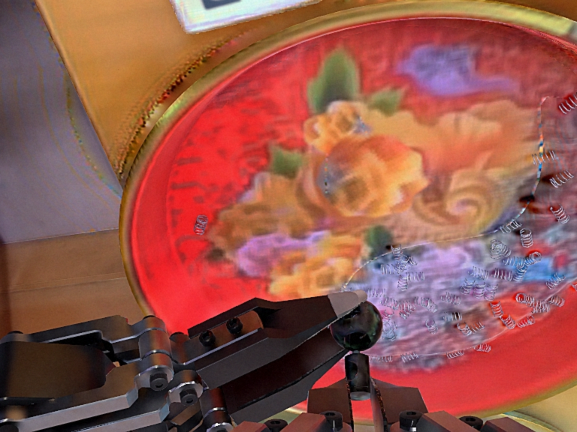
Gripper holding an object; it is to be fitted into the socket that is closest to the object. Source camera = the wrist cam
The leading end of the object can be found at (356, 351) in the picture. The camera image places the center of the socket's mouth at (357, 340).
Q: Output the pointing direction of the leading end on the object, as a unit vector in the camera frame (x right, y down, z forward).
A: [0.00, -0.84, 0.55]
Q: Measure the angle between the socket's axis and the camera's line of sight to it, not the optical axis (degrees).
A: 52°
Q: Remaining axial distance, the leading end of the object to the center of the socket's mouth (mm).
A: 2 mm
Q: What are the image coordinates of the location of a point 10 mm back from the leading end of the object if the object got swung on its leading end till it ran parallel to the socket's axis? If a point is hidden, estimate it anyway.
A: (357, 376)
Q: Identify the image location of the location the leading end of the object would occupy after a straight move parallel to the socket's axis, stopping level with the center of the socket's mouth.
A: (356, 347)
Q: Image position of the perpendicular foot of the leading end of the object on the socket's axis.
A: (357, 345)
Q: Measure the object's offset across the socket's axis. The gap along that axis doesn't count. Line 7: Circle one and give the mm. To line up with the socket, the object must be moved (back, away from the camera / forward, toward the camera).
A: Forward, toward the camera, 3 mm
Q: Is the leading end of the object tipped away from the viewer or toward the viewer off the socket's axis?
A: Toward
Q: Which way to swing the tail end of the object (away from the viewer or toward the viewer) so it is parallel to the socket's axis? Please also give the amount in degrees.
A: Toward, 15°
